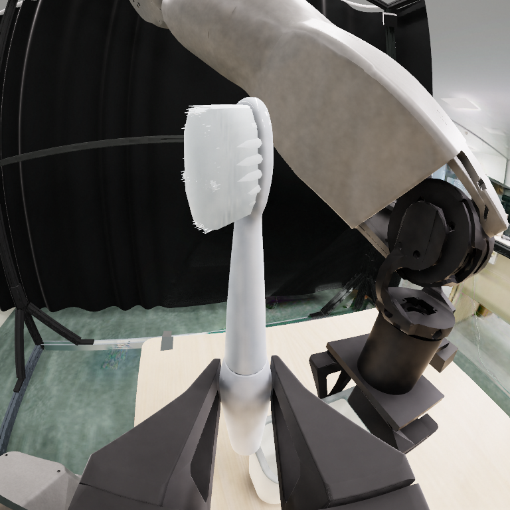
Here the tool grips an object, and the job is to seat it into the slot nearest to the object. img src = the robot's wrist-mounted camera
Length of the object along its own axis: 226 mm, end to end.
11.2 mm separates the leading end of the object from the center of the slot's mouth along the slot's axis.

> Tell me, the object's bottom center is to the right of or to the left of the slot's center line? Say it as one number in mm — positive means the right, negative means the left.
-29.4
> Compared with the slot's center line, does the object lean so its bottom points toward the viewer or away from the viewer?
away
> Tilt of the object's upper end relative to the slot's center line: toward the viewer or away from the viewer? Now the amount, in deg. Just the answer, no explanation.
12.2 deg toward
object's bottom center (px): (245, 442)
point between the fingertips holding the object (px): (245, 367)
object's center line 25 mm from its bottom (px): (245, 436)
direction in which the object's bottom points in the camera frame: [-0.03, 0.82, 0.57]
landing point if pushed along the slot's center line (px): (245, 447)
